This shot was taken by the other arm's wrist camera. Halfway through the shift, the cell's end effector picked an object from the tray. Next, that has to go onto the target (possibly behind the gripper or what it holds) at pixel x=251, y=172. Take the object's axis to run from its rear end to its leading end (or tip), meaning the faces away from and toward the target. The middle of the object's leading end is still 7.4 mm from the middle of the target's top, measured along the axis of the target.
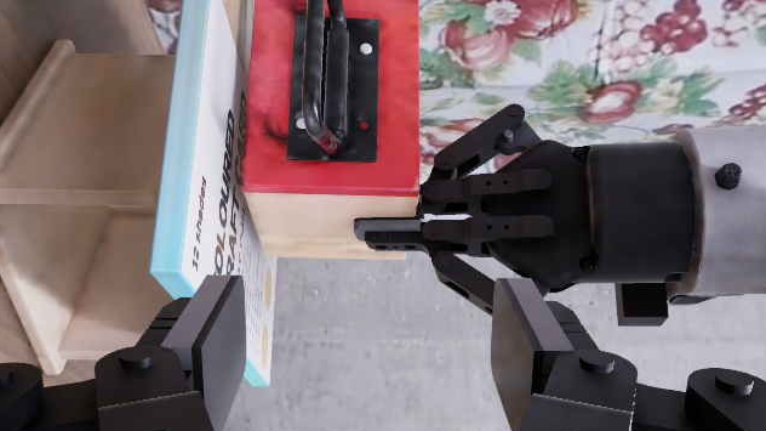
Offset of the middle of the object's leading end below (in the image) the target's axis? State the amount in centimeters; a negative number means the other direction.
-2.2
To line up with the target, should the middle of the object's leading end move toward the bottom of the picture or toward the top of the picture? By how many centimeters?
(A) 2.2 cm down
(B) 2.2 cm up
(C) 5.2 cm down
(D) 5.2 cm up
A
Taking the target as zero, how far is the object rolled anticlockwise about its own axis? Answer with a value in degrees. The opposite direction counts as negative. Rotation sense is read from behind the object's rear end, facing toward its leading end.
1
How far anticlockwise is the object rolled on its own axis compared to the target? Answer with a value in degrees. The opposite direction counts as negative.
1
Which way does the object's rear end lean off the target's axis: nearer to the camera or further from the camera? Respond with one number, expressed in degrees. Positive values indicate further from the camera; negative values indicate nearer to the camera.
1
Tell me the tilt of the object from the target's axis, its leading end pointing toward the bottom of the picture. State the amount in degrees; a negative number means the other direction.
-1
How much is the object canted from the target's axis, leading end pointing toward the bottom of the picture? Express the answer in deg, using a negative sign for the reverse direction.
-1
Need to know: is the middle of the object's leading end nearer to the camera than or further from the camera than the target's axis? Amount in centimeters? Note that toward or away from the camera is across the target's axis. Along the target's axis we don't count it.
Can't tell exactly from this view: somewhere between 2.3 cm nearer and 0.4 cm nearer. A closer look or another angle would help.
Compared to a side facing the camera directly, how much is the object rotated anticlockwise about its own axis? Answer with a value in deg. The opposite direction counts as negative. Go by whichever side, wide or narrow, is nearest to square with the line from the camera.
-26
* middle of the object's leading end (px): x=261, y=135
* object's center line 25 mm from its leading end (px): x=303, y=136
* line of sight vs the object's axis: 83°
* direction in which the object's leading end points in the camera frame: [-1.00, -0.03, -0.04]
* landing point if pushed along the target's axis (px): x=248, y=135
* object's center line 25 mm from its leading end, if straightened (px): x=303, y=135
